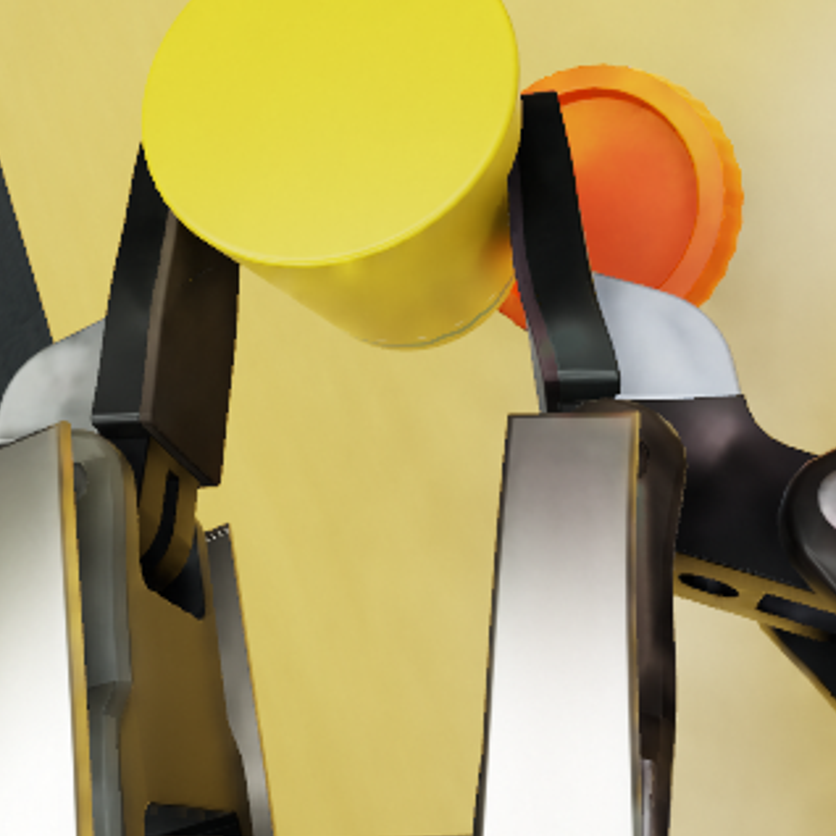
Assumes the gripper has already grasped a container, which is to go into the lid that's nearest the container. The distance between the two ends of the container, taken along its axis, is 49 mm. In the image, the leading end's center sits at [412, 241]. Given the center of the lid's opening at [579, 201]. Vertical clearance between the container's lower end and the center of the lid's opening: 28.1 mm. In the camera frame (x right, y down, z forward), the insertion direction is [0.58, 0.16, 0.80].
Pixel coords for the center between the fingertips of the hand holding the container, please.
[362, 153]

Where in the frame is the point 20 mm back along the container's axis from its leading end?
[382, 188]

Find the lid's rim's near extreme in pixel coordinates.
[691, 231]

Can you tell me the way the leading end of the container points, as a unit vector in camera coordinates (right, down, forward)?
[0.23, 0.39, 0.89]

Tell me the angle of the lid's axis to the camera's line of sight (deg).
25

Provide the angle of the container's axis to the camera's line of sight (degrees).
24

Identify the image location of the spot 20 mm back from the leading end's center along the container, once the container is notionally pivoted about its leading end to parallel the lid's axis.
[330, 223]

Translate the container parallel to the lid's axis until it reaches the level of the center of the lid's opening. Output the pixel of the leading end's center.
[499, 261]

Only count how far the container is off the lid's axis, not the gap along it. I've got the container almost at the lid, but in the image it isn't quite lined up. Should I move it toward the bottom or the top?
top

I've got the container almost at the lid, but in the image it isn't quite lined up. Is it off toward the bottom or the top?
bottom

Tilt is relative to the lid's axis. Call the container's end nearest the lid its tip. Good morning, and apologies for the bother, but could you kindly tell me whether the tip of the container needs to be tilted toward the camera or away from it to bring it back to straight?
Toward

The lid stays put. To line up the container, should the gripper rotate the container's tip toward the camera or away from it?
Rotate the tip 17° toward the camera.

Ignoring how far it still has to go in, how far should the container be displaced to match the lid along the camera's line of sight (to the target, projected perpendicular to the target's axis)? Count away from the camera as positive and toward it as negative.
-11.4 mm

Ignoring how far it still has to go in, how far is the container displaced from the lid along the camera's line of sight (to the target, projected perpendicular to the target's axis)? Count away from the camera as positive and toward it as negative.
+11.4 mm

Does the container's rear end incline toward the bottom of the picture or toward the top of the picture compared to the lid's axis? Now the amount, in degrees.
19 degrees up

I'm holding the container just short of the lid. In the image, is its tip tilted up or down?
Down
